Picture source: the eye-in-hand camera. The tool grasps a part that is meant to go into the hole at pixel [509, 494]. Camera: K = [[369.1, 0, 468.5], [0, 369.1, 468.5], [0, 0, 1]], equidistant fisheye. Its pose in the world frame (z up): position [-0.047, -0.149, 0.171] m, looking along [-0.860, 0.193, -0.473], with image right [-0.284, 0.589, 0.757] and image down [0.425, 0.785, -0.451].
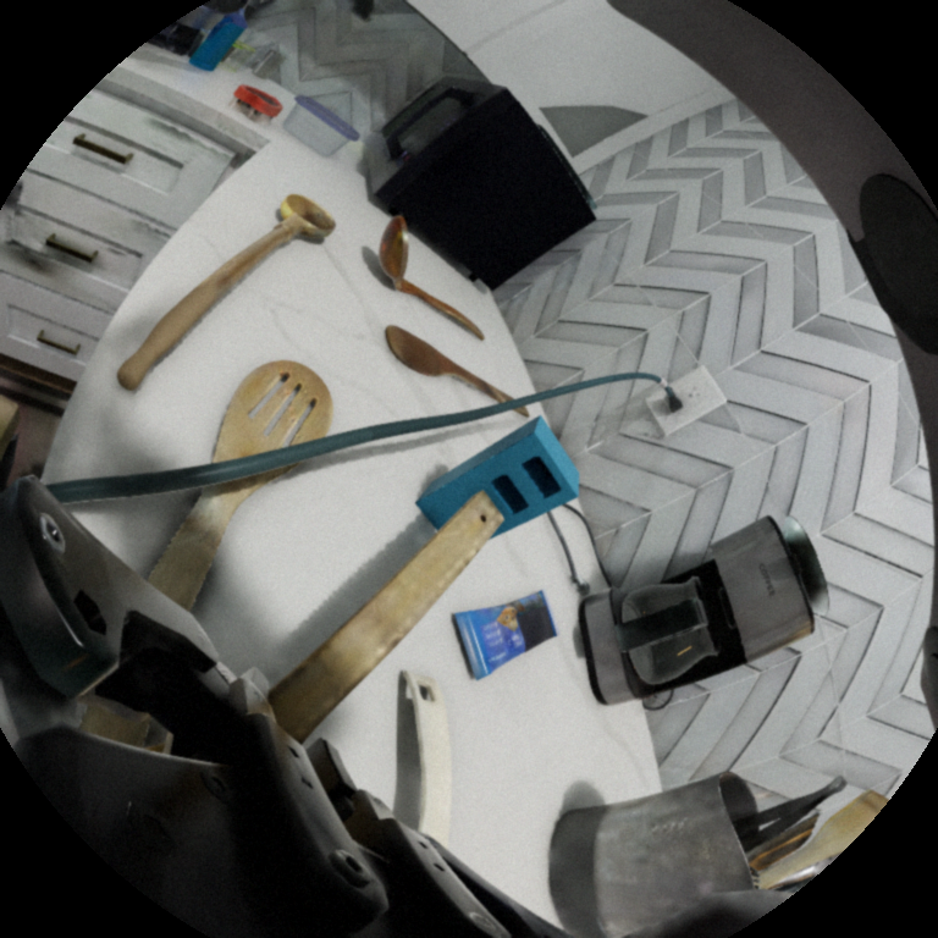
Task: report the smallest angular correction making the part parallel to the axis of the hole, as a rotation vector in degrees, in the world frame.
[0, -7, 8]
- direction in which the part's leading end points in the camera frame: [0.46, -0.36, 0.81]

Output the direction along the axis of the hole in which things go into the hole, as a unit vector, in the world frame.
[-1.00, 0.00, 0.00]

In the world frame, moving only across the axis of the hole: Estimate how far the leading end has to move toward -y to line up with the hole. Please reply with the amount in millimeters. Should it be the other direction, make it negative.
-4.2

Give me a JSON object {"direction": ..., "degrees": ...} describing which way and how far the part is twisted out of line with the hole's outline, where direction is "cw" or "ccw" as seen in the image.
{"direction": "ccw", "degrees": 5}

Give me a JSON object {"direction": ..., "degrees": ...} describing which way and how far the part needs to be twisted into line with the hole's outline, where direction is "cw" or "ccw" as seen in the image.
{"direction": "cw", "degrees": 5}
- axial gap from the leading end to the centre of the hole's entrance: 14.7 mm
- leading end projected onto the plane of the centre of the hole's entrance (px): [494, 495]
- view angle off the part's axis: 37 degrees

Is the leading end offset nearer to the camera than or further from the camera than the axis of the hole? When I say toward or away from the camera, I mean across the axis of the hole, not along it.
further

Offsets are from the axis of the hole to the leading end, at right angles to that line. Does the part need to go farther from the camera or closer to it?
Closer to the camera, by 5.1 mm.
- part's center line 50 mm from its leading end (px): [451, 547]
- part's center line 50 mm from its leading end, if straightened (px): [467, 554]

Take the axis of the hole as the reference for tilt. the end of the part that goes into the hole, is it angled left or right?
right

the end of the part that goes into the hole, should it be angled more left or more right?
left
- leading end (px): [489, 506]
